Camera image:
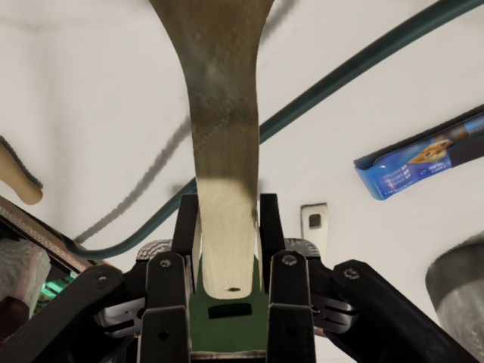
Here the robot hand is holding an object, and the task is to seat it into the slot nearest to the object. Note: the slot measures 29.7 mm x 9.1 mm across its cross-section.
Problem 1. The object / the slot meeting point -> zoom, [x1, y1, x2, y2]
[140, 160, 300, 320]
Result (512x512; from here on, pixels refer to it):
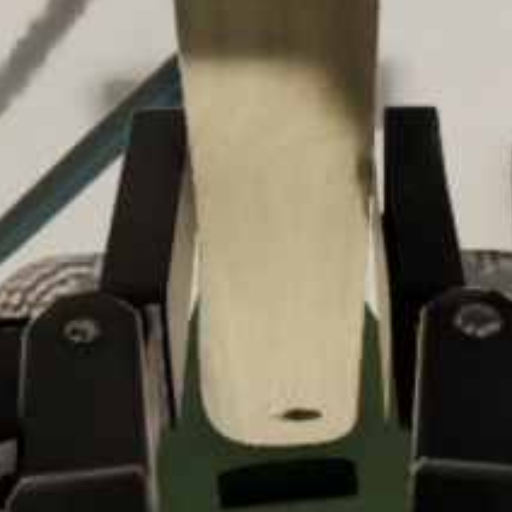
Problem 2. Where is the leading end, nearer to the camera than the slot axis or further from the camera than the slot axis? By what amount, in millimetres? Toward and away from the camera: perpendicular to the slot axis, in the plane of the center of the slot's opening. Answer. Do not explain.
nearer, 0.4 mm
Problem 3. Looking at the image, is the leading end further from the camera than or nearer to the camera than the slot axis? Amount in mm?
nearer, 0.4 mm
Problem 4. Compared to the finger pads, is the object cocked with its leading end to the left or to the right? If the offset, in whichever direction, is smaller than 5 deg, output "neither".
neither
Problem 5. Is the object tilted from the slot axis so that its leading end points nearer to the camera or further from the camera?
further
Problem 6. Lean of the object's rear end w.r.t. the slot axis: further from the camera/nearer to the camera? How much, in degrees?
nearer, 7 deg
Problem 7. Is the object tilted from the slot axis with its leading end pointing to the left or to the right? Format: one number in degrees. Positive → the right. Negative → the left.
1
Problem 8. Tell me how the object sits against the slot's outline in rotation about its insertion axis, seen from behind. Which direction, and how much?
Clockwise, 5 degrees
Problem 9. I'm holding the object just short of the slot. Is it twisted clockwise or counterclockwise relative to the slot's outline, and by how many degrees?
Clockwise, 5 degrees.
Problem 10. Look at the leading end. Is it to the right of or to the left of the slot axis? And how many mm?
left, 0.3 mm
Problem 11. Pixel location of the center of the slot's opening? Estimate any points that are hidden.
(287, 481)
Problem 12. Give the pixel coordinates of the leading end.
(284, 431)
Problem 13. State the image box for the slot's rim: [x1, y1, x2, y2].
[217, 457, 359, 507]
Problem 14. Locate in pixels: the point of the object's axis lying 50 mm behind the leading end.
(279, 332)
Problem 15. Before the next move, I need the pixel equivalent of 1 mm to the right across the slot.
4.7
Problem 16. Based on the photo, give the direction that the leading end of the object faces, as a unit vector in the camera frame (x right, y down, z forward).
[-0.01, 0.56, 0.83]
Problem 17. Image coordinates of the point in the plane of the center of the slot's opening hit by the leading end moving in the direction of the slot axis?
(286, 482)
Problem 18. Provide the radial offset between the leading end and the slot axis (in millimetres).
0.5 mm
